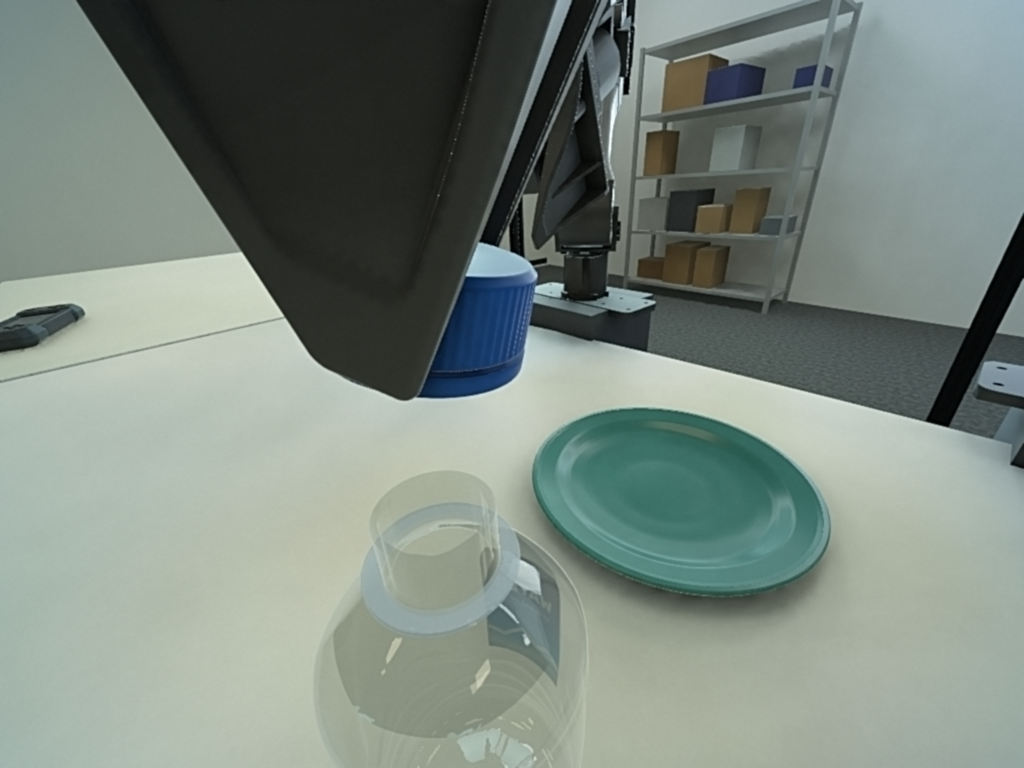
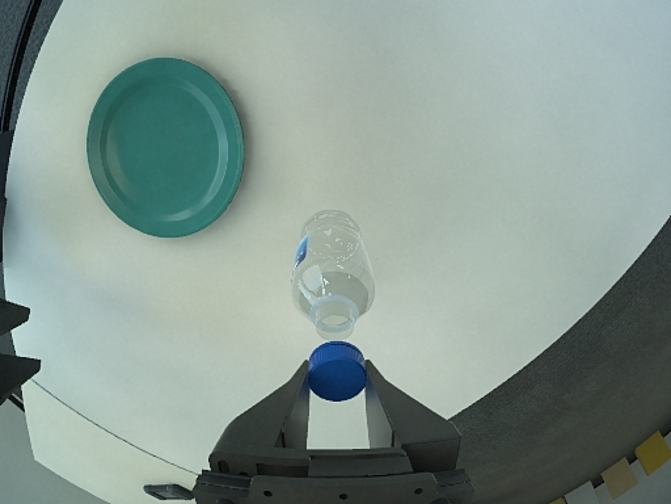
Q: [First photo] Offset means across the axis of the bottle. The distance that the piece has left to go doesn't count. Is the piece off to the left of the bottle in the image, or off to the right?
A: It's off to the right.

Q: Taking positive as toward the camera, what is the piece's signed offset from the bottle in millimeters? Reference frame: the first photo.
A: +1.0 mm

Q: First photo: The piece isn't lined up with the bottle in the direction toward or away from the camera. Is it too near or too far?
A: Too near

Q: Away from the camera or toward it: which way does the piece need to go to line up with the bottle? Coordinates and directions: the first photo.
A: away

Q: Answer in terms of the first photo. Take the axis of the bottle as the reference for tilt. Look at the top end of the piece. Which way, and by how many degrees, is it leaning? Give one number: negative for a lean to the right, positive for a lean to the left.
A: -12°

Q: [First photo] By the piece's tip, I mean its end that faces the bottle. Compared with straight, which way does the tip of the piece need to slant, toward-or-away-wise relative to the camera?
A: Toward the camera

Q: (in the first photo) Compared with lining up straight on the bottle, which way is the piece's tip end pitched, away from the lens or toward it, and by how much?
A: Away from the lens, 5°

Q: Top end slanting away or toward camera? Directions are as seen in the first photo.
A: toward
